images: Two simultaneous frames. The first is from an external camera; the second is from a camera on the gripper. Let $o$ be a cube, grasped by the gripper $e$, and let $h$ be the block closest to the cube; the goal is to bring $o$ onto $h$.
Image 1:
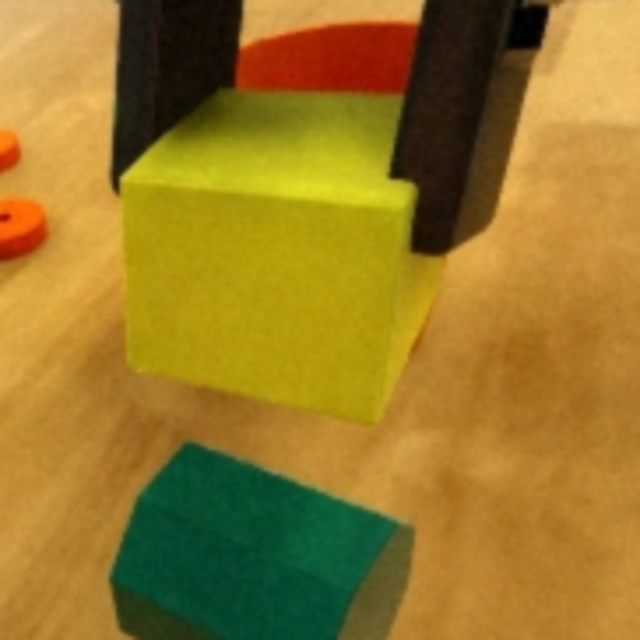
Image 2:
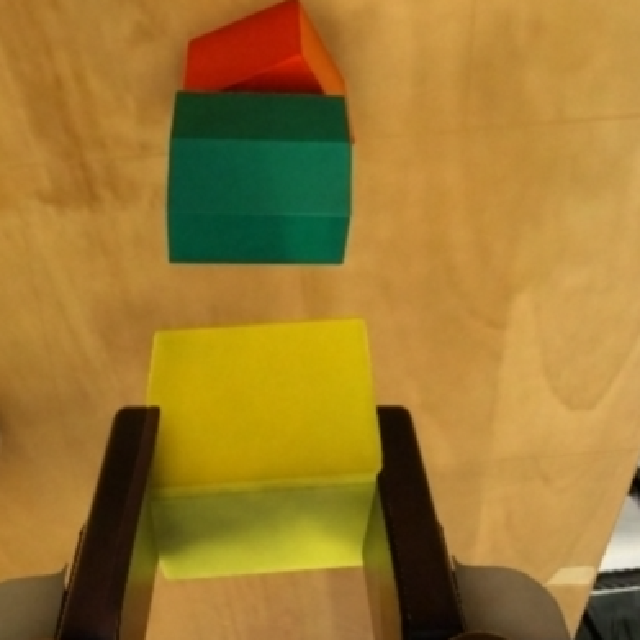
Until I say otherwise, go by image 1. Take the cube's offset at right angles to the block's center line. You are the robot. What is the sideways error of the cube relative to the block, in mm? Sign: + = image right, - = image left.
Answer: +3.3 mm

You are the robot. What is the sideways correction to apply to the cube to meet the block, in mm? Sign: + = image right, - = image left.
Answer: -3.3 mm

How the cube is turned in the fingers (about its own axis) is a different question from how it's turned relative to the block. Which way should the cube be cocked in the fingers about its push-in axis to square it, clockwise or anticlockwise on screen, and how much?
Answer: clockwise, 6°

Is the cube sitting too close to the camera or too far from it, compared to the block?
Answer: Too far

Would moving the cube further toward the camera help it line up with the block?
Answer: Yes

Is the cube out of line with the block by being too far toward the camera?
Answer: No

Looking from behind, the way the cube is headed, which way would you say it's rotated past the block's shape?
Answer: Counterclockwise.

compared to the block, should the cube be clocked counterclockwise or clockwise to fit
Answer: clockwise

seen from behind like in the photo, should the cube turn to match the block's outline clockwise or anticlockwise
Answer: clockwise
